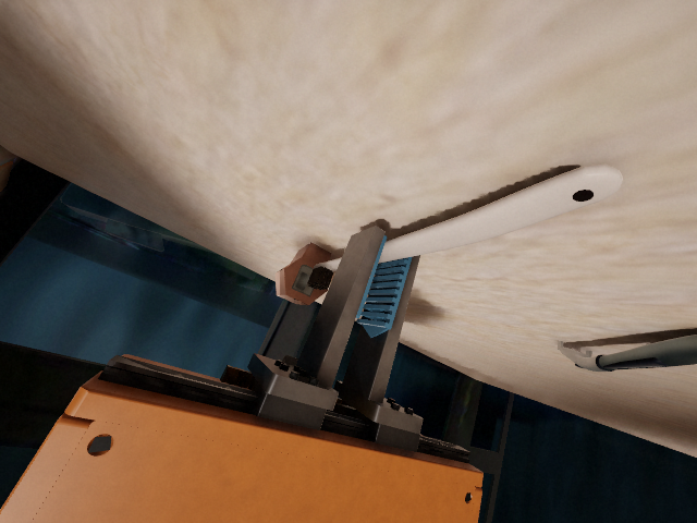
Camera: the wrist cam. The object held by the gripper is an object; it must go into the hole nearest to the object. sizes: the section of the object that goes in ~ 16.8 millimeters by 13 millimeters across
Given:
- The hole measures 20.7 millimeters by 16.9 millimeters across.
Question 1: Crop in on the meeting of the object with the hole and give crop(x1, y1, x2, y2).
crop(260, 200, 370, 310)
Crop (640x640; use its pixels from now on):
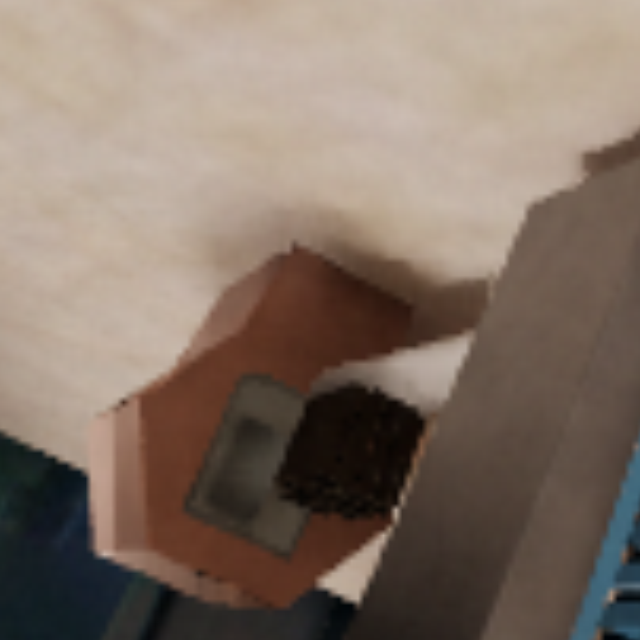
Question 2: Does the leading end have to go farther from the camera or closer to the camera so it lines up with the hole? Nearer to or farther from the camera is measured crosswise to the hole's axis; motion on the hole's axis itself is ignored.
Closer
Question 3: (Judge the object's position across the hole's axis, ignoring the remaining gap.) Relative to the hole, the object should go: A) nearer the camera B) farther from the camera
A
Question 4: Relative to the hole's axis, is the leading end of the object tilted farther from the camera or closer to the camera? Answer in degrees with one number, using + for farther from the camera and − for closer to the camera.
-7
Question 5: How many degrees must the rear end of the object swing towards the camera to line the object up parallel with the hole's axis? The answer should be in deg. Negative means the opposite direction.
7
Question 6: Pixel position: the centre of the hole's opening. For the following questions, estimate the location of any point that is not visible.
[269, 463]
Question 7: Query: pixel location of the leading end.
[319, 452]
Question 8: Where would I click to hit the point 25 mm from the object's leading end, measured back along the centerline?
[403, 429]
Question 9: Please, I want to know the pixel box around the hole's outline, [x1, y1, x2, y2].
[186, 373, 348, 553]
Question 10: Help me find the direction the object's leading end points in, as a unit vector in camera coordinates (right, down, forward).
[-0.51, 0.16, 0.84]
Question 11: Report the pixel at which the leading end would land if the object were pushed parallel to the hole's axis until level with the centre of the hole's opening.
[279, 460]
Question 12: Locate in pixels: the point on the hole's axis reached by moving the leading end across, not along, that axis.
[308, 454]
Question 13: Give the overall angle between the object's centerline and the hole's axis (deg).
7 deg
